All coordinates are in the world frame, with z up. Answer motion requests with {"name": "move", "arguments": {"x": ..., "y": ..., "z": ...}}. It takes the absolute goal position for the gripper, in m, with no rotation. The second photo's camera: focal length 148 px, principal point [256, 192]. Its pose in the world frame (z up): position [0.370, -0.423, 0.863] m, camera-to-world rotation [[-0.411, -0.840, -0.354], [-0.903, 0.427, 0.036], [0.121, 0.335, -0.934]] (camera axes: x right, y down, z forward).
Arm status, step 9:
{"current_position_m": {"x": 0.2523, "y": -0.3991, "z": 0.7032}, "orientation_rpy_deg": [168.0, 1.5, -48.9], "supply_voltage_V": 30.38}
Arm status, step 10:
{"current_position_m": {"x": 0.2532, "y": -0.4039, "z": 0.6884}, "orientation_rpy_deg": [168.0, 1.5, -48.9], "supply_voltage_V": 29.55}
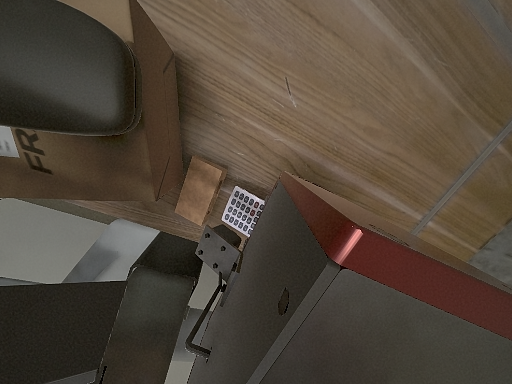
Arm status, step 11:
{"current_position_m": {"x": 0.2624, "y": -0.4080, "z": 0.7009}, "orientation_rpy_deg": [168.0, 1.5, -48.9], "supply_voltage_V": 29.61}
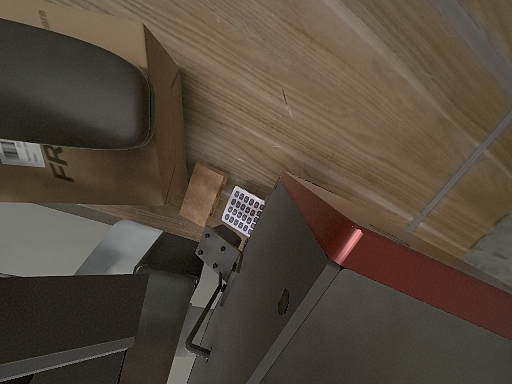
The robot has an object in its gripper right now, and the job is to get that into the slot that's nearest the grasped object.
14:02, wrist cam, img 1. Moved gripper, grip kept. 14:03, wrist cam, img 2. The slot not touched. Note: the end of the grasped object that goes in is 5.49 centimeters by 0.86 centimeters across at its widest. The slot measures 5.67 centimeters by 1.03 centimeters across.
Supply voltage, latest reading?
29.61 V

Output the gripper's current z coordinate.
0.7009
